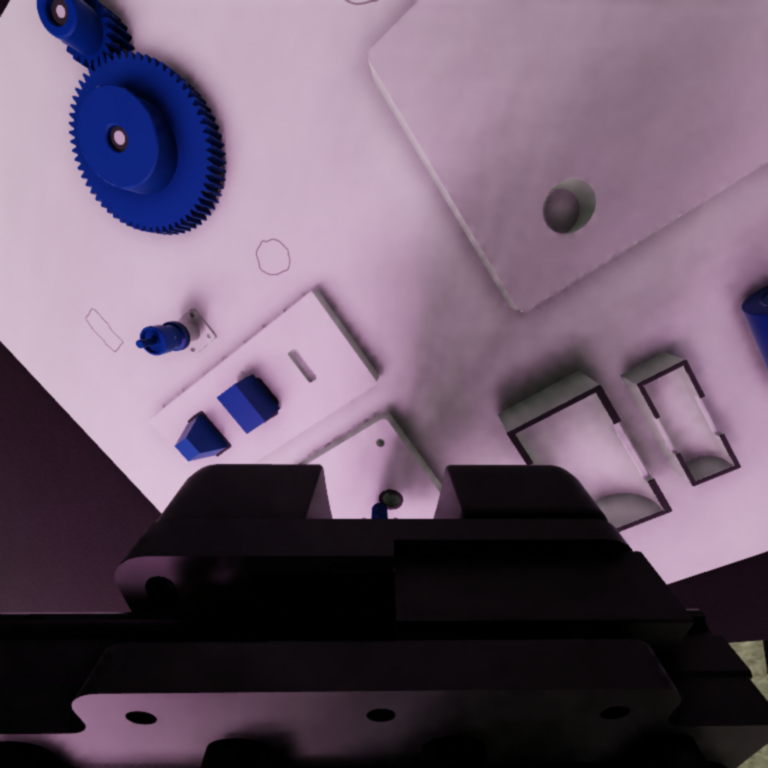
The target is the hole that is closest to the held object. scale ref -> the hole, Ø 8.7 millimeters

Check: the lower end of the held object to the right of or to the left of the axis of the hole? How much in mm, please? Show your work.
Leading end at [379, 509], hole at [390, 499]
Gap along the axis ≈ 4.0 mm
Pushed straight in, it lands at [380, 504]
Its miss has a component of 9.0 px left
Scale that way ≈ 1.95 px/mm
Offset = 9.0 / 1.95 = 4.6 mm
=> 4.6 mm left

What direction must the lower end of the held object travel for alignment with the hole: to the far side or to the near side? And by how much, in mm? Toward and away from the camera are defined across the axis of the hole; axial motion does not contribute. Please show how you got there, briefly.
Leading end at [379, 509], hole at [390, 499]
Gap along the axis ≈ 4.0 mm
Pushed straight in, it lands at [380, 504]
Its miss has a component of 7.1 px to the far side
Scale that way ≈ 1.62 px/mm
Offset = 7.1 / 1.62 = 4.4 mm
=> 4.4 mm to the near side

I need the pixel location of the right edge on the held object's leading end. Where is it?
[387, 511]

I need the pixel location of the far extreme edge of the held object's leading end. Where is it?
[378, 517]

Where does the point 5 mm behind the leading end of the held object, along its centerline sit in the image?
[379, 514]

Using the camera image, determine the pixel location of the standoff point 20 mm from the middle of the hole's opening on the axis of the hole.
[385, 527]

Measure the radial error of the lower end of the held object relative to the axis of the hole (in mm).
6.4
